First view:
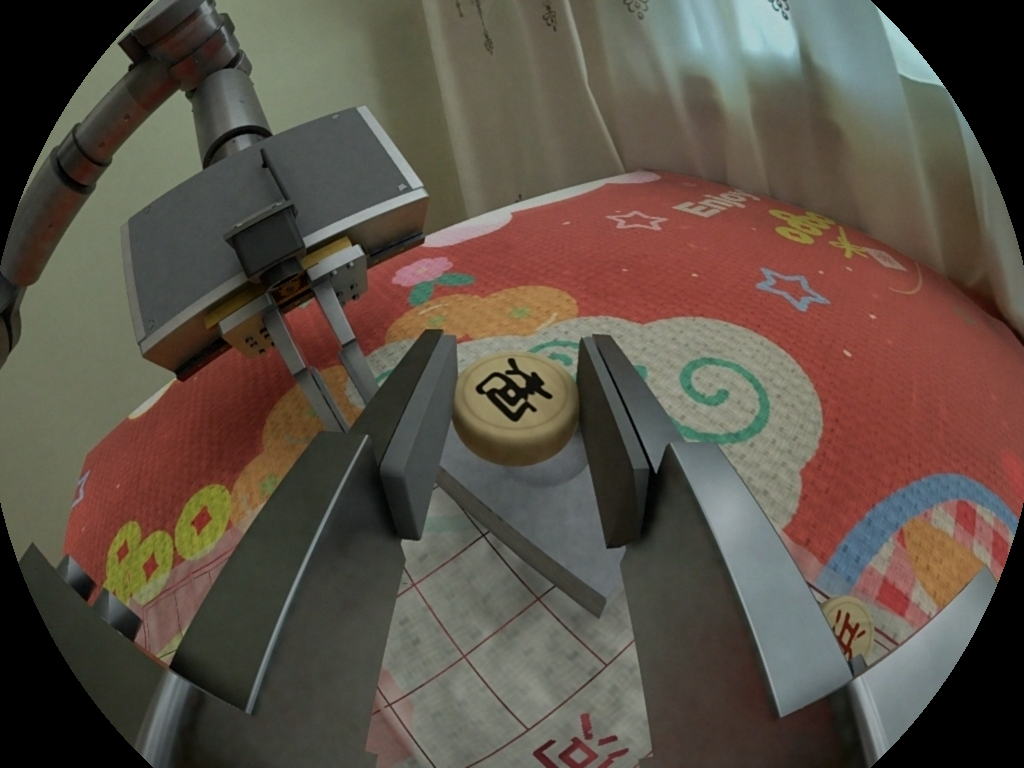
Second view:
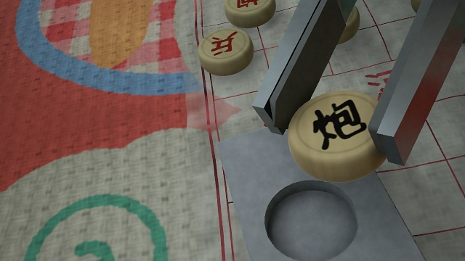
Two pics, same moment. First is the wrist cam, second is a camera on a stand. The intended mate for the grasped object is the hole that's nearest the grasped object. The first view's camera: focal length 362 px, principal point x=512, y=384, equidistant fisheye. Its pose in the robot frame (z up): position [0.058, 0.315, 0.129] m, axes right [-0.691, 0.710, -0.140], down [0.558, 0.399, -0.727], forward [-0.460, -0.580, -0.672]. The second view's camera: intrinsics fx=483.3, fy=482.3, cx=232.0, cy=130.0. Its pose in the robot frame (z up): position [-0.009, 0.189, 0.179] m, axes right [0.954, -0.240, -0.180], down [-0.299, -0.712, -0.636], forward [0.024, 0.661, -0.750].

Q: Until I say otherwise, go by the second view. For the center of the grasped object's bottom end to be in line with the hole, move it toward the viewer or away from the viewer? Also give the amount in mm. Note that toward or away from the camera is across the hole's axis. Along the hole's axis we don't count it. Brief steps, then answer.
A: The second view: lower end at x=342, y=148, hole at x=310, y=218
The first view: lower end at x=515, y=421, hole at x=544, y=445
Let g be the gap along the axis, d the offset away from the second view's camera, and s the offset to the right in the second view
s ≈ 10.8 mm
In the second view it looks 19.1 mm out along the axis: 0.49 g + 0.87 d - 0.06 s = 19.1
In the first view it looks 6.2 mm out along the axis: 0.61 g - 0.72 d - 0.35 s = 6.2
Solving: g = 25.9 mm, d = 8.1 mm
Answer: toward, 8.1 mm
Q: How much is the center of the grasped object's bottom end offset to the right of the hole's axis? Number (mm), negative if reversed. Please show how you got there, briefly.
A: Lower end at x=342, y=148, hole at x=310, y=218
Gap along the axis ≈ 25.8 mm
Pushed straight in, it lands at x=342, y=195
Its miss has a component of 33.8 px to the right
Scale that way ≈ 3.13 px/mm
Offset = 33.8 / 3.13 = 10.8 mm
Answer: 10.8
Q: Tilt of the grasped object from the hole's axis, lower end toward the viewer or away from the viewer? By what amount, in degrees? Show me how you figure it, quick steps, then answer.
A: If it were straight, the grasped object would be seen about 37° from end-on
It's seen about 42° from end-on
Its tail end leans 42 - 37 = 5° away from the viewer, so its lower end points toward the viewer
Answer: toward, 5°
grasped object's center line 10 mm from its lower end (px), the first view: x=515, y=391
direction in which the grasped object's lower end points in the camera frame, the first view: [-0.01, 0.72, 0.69]
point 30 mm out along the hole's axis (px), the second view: x=304, y=164
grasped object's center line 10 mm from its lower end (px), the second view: x=336, y=124
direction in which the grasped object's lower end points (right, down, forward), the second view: [0.29, 0.68, 0.67]
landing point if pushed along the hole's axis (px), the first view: x=527, y=480
